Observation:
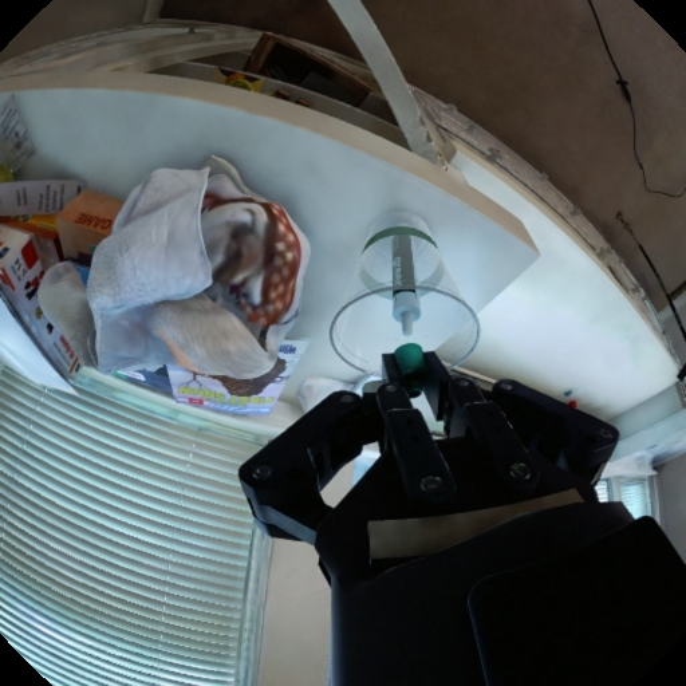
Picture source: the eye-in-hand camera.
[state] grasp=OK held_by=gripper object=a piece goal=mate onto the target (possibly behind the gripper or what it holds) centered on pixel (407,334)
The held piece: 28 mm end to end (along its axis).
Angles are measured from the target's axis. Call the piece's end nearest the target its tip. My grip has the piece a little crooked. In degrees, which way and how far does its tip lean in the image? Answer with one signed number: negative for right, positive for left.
5°
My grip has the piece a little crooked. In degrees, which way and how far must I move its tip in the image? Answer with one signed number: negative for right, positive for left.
-5°
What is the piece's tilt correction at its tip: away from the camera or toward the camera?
The tip needs 6° toward the camera.
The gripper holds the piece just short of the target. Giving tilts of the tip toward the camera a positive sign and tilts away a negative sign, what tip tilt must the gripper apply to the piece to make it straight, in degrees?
+6°
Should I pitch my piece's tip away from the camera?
No.
